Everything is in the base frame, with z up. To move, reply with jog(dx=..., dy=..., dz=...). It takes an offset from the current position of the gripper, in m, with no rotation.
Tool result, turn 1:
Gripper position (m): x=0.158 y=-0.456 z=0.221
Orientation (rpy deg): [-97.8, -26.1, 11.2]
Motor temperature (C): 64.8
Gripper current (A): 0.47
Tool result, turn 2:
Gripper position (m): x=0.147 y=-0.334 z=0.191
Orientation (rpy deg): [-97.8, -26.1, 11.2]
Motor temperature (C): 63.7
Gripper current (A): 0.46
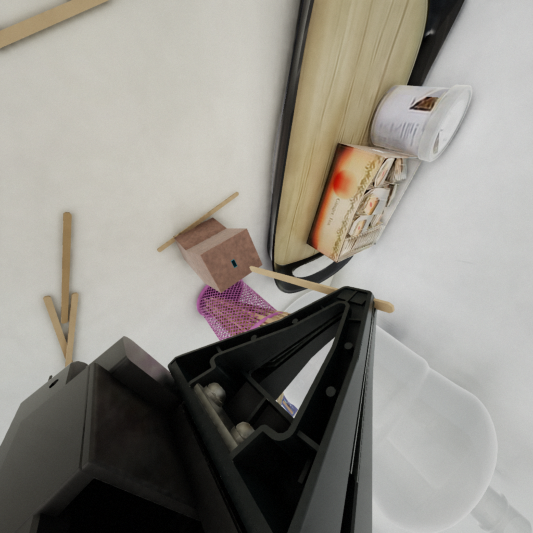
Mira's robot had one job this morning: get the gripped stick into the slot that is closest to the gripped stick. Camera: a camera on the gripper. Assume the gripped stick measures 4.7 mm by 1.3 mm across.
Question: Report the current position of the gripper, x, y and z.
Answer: x=0.147 y=-0.334 z=0.191
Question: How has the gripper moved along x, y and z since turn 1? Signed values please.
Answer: x=-0.011 y=0.122 z=-0.030
